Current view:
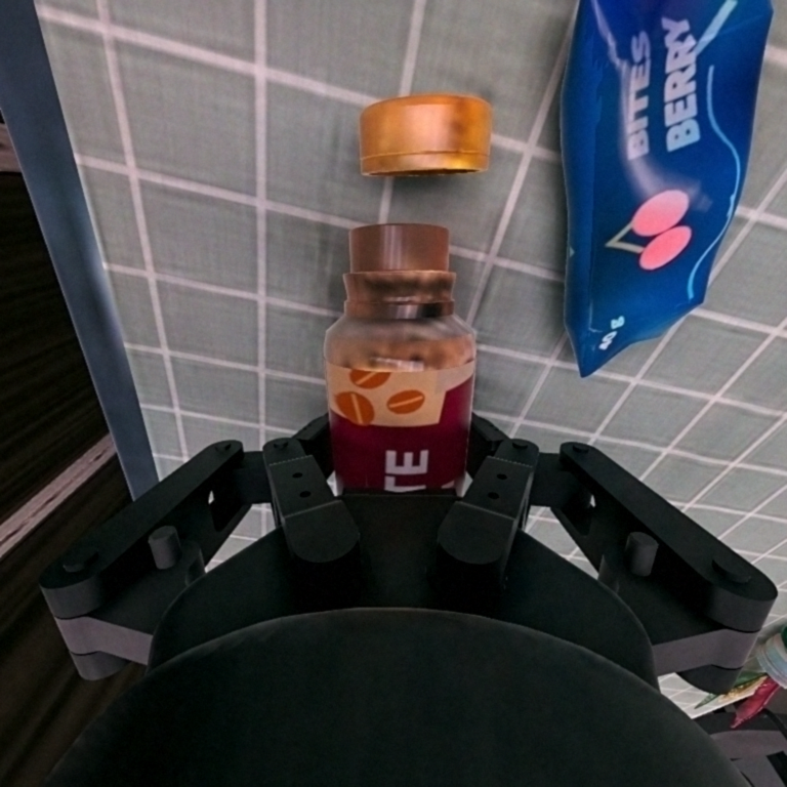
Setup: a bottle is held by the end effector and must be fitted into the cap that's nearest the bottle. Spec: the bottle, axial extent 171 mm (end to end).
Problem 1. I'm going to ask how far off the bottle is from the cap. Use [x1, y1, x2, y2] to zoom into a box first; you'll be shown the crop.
[160, 110, 590, 540]
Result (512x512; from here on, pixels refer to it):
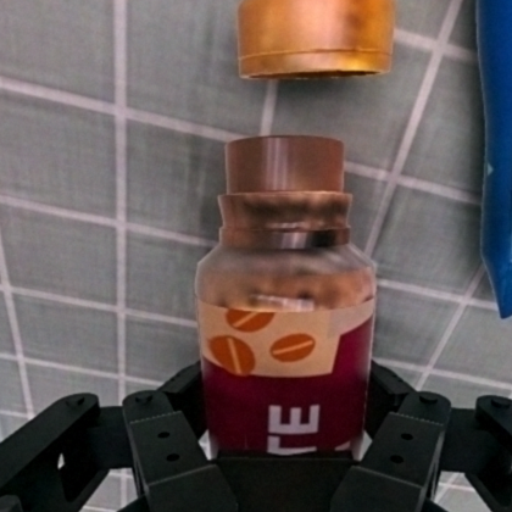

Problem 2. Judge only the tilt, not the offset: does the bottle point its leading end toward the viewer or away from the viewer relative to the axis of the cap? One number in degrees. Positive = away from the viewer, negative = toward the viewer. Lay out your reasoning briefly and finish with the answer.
If it were straight, the bottle would be seen about 95° from end-on
It's seen about 82° from end-on
Its rear end leans 95 - 82 = 13° toward the viewer, so its leading end points away from the viewer
Answer: 13

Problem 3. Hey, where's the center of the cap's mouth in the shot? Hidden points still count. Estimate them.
(313, 75)

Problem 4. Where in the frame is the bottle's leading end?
(284, 145)

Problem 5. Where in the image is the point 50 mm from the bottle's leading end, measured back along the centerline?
(285, 319)

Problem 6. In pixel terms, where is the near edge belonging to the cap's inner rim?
(316, 71)

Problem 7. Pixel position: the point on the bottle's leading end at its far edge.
(286, 152)

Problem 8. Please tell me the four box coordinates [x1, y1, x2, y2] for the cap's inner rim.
[249, 70, 381, 78]

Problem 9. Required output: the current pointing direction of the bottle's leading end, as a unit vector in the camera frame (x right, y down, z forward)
[-0.01, -0.95, -0.33]

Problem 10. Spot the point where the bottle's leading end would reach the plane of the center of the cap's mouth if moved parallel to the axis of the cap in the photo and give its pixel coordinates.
(283, 75)

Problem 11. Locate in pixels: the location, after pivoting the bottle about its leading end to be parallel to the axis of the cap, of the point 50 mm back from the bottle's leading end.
(287, 306)

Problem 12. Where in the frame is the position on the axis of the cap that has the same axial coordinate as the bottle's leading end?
(312, 143)

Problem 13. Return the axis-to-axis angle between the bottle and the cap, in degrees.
13°
